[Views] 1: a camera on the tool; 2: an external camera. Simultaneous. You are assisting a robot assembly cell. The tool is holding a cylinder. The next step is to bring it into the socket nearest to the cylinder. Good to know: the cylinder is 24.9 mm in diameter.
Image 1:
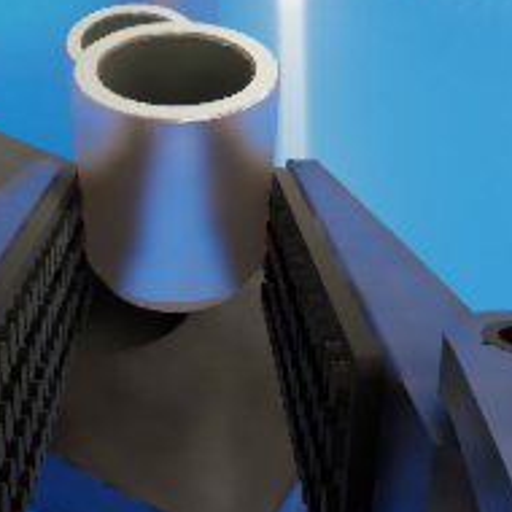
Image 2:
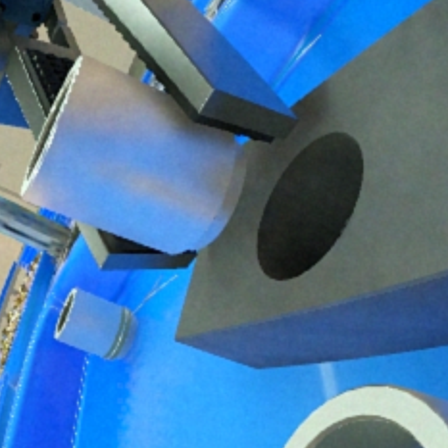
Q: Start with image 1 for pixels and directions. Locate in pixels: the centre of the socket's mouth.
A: (111, 280)

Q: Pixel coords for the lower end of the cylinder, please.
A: (176, 262)

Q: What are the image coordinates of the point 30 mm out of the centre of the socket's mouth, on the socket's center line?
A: (99, 128)

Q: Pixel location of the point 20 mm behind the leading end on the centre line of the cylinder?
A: (175, 141)

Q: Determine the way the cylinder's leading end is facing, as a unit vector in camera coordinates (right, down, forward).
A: [-0.03, 0.64, 0.77]

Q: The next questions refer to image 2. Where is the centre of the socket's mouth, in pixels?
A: (304, 203)

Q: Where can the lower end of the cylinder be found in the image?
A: (211, 194)

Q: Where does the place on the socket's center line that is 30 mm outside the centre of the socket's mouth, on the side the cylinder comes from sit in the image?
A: (145, 116)

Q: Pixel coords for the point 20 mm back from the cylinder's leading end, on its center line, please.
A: (110, 151)

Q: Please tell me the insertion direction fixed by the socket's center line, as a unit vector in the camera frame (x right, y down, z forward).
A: [0.84, 0.41, 0.36]

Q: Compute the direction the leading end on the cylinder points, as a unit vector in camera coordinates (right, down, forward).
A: [0.82, 0.34, 0.46]

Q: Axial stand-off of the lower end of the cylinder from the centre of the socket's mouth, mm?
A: 12 mm

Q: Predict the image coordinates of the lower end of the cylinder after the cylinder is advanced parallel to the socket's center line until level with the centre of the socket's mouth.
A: (264, 221)

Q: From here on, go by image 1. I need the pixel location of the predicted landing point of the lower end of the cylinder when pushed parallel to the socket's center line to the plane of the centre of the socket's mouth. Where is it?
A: (176, 316)

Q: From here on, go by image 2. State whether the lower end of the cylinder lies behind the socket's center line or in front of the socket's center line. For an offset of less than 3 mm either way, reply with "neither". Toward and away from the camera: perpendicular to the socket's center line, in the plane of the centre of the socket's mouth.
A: behind

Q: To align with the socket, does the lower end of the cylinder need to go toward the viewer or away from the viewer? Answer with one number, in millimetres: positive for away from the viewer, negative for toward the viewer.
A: -11

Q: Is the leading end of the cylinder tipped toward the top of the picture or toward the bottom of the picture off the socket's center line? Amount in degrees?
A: 3 deg up

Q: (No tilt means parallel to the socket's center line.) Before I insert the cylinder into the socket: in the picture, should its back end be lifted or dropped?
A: Lifted

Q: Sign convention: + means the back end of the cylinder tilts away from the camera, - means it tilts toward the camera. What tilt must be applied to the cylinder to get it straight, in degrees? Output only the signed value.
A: +6

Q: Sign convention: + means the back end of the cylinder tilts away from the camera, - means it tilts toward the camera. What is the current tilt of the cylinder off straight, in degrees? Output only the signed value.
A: -6

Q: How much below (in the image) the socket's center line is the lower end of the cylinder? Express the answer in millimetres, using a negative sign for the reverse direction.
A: 6

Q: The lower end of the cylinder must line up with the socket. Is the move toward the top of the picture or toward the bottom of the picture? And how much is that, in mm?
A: 6 mm up

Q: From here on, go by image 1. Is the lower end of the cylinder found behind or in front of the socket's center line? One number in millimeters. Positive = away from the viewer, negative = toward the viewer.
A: -8

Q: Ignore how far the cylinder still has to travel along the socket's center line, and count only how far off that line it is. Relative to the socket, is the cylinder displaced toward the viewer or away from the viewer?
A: Toward the viewer
